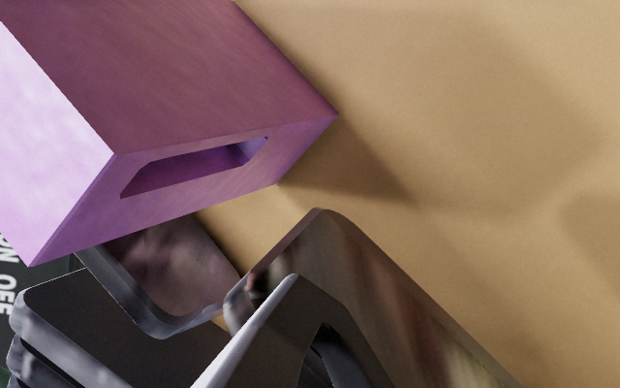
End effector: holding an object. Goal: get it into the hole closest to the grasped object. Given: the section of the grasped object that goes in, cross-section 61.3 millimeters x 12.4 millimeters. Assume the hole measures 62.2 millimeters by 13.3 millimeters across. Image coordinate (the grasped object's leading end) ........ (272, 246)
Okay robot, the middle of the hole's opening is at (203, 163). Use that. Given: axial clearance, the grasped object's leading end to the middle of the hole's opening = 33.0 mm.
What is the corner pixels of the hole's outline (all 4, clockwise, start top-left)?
(145, 161), (271, 135), (245, 165), (114, 200)
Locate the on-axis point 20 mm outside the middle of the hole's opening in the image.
(252, 219)
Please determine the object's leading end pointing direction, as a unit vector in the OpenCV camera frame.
[-0.72, -0.70, 0.01]
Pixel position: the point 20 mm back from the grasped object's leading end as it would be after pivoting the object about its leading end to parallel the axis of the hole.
(332, 314)
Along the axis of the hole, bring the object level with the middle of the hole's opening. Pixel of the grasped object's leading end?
(179, 140)
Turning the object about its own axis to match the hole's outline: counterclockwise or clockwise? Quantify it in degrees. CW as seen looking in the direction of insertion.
counterclockwise, 1°
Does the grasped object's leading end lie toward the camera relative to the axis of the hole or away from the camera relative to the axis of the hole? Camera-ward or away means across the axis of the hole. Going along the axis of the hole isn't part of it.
toward
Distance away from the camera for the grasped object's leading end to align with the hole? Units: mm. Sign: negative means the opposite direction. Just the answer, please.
+26.4
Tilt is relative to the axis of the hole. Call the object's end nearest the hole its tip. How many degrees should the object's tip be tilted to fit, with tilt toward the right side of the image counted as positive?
4°
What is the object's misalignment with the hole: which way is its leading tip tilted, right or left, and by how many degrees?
Left, 4 degrees
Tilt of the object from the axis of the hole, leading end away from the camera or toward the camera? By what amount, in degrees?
toward, 9°
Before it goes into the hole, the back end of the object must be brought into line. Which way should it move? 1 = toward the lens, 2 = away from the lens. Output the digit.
1
